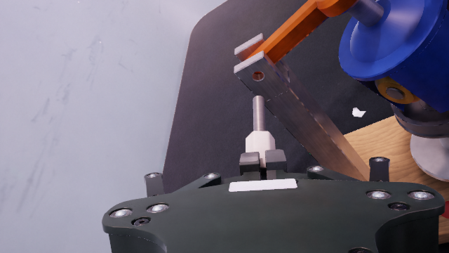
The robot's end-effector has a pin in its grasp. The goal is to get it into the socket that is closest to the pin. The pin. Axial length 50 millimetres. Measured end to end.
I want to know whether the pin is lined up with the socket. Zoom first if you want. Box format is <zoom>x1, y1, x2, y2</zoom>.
<zoom>200, 50, 310, 160</zoom>
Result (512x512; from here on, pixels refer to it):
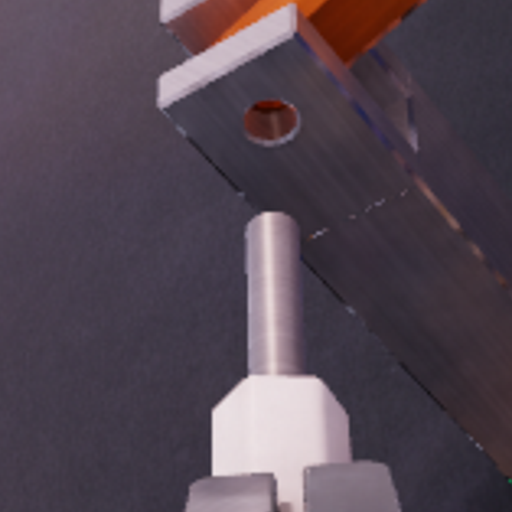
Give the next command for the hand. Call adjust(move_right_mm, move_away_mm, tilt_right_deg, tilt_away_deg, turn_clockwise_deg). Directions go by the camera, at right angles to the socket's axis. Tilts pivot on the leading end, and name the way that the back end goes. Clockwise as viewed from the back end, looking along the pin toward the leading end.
adjust(0.1, 0.2, 0, 1, 0)
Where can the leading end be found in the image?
(272, 225)
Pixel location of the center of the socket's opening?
(270, 121)
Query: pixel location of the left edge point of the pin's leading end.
(246, 226)
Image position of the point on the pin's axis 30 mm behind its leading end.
(279, 426)
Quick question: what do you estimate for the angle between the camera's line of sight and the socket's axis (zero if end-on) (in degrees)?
41°
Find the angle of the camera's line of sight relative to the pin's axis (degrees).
44°
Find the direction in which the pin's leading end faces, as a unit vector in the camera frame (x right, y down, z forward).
[0.04, -0.74, 0.67]
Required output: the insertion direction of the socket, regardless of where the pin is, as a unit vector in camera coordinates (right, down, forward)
[0.04, -0.75, 0.66]
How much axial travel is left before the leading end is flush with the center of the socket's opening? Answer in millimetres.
18.2 mm
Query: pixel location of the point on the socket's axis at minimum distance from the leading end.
(273, 226)
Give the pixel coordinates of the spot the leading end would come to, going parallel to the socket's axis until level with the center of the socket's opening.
(269, 120)
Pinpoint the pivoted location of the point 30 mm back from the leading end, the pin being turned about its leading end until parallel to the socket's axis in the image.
(278, 428)
